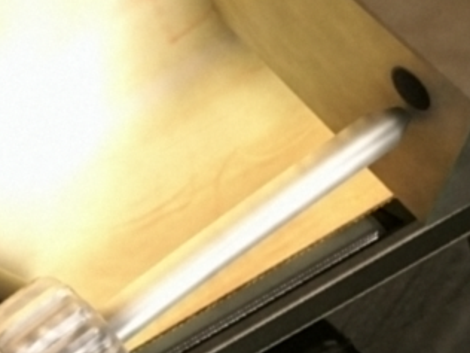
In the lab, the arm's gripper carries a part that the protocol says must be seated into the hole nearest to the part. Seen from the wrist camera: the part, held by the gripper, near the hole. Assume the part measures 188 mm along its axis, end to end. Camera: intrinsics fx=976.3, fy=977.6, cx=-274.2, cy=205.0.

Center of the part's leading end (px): [402, 114]
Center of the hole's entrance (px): [411, 89]
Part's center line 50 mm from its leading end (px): [135, 301]
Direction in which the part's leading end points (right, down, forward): [0.82, -0.58, -0.02]
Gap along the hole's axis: 0 mm
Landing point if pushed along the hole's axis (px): [404, 113]
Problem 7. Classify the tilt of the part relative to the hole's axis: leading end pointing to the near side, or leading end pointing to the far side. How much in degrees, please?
Far side, 7 deg
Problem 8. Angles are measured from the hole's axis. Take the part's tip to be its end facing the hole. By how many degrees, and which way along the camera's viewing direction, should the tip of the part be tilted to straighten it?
7° toward the camera
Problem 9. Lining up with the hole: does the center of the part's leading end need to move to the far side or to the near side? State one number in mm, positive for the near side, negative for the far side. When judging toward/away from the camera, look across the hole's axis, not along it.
6
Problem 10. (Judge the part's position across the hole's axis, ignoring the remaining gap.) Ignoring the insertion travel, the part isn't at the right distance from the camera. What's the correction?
Bring it closer to the camera.
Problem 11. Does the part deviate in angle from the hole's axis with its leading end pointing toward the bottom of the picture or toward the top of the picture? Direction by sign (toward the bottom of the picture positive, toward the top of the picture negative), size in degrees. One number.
-6
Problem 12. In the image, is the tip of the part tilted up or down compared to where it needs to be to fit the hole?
up
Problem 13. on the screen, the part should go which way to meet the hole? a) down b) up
b
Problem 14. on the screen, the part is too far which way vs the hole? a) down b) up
a
